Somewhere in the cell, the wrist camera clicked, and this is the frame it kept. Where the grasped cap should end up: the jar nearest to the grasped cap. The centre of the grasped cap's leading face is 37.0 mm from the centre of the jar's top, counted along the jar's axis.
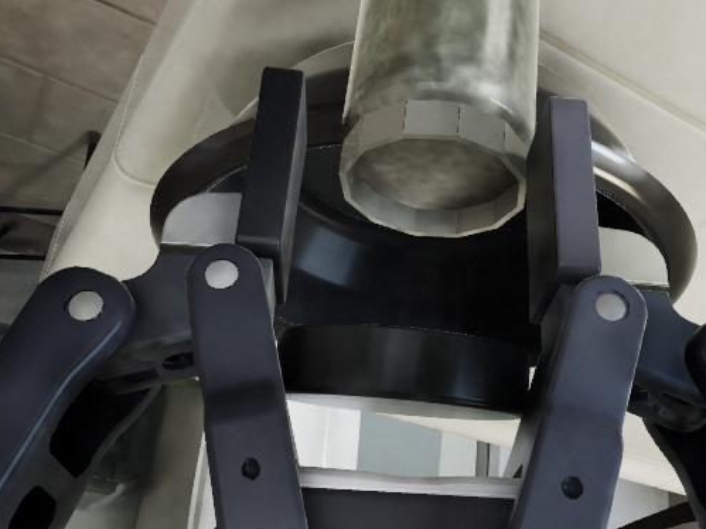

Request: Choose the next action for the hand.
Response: Tilt the grasped cap's tail end 14 degrees to the near side, pivoting on its leading end. Shift the grasped cap 2.5 mm right and 6.2 mm to the far side. Then slide it straight on.

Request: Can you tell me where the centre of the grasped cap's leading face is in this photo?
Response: [405, 345]

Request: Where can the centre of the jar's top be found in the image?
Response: [432, 190]

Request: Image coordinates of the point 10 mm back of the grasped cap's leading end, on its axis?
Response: [399, 402]

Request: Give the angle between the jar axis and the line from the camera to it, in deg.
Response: 57

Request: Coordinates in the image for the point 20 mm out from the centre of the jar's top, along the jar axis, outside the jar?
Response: [425, 277]

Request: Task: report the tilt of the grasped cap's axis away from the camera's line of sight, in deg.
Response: 82

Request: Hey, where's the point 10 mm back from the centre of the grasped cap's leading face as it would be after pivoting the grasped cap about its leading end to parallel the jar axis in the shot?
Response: [399, 399]

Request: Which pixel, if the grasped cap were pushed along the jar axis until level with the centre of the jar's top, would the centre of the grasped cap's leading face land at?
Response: [421, 172]

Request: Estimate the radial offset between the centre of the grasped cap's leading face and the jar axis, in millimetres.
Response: 6.7
